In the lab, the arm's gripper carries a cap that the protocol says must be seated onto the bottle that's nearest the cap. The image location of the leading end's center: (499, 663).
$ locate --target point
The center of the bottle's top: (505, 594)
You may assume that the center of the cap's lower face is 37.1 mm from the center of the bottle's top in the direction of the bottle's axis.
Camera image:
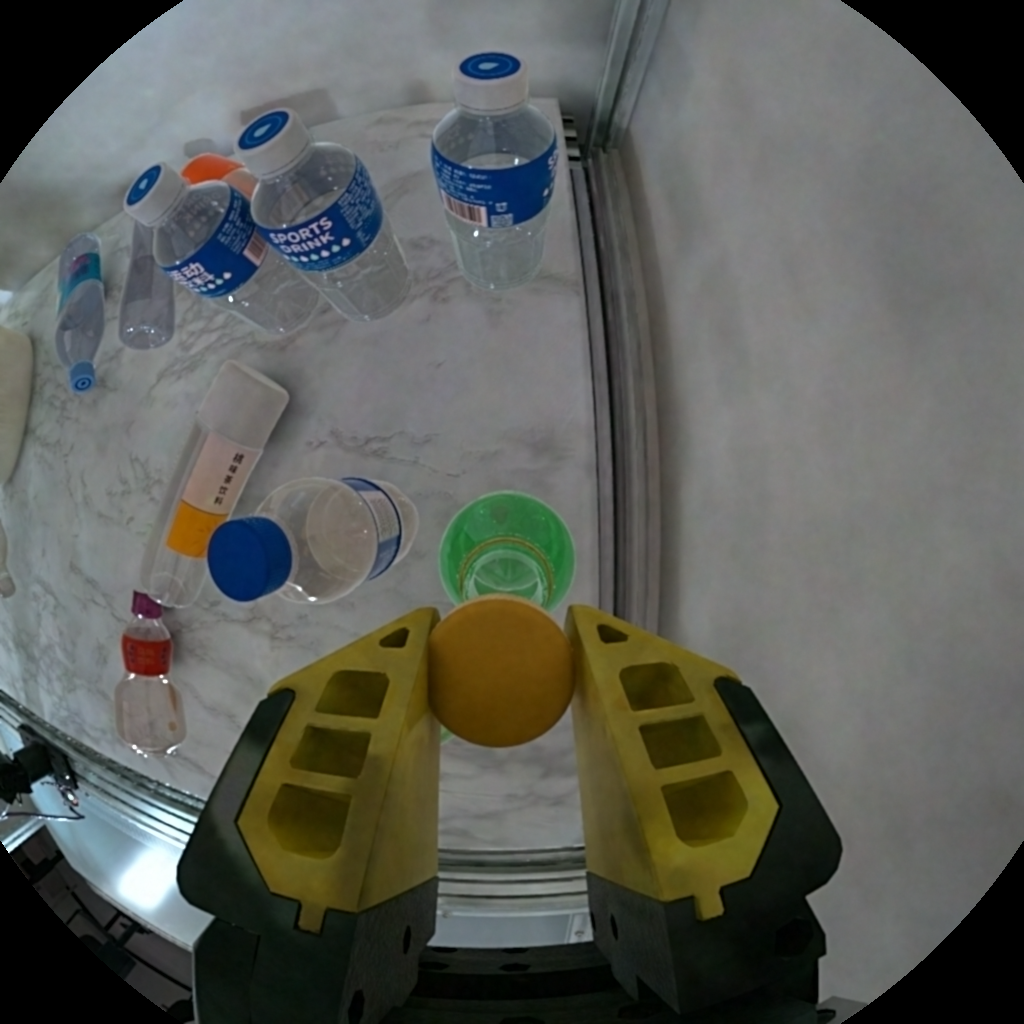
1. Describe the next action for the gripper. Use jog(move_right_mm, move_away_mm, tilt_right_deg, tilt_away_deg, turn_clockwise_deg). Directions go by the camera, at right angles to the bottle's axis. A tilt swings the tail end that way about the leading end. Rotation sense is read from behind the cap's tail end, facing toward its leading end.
jog(0.4, -5.9, 0, 11, 0)
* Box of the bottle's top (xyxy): [462, 552, 547, 633]
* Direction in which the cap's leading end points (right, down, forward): [-0.01, 0.14, 0.99]
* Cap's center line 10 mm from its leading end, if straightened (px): (497, 684)
